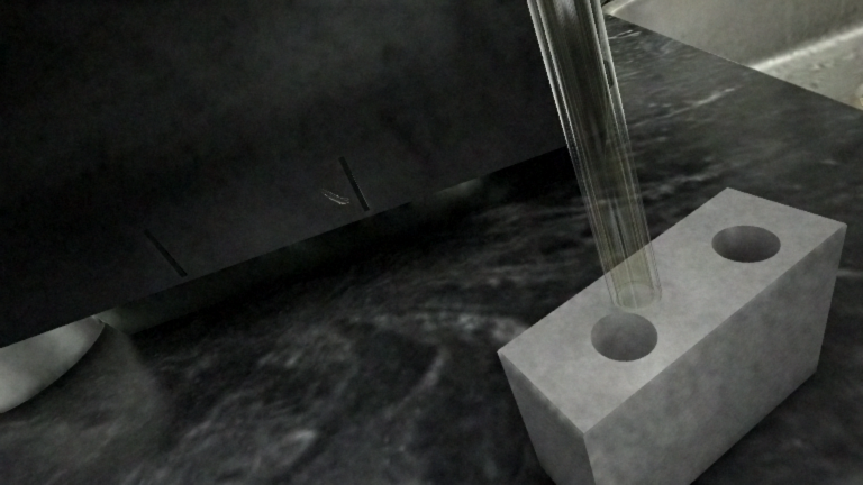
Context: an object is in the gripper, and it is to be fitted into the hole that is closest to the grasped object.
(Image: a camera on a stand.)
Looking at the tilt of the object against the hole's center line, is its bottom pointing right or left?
Right
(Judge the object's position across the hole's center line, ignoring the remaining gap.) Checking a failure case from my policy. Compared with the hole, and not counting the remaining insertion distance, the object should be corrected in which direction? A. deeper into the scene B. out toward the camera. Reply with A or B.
B
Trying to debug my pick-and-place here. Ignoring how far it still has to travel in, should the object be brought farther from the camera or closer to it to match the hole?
Closer
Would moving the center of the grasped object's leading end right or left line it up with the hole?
Left
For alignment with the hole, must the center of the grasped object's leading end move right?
No
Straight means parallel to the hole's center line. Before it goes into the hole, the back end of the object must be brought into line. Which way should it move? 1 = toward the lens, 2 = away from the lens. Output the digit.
1
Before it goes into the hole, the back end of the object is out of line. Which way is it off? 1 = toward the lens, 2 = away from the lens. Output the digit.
2
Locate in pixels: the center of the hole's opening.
(623, 335)
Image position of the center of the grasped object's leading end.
(636, 296)
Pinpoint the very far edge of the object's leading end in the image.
(634, 281)
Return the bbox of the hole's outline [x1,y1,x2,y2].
[590, 312, 657, 361]
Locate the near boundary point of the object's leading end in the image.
(638, 312)
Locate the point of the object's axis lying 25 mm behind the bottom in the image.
(609, 190)
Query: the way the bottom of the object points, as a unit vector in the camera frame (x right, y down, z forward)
[0.38, 0.81, 0.45]
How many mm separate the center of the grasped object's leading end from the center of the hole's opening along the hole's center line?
4 mm
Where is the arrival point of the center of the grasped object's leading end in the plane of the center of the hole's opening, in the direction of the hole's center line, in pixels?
(637, 308)
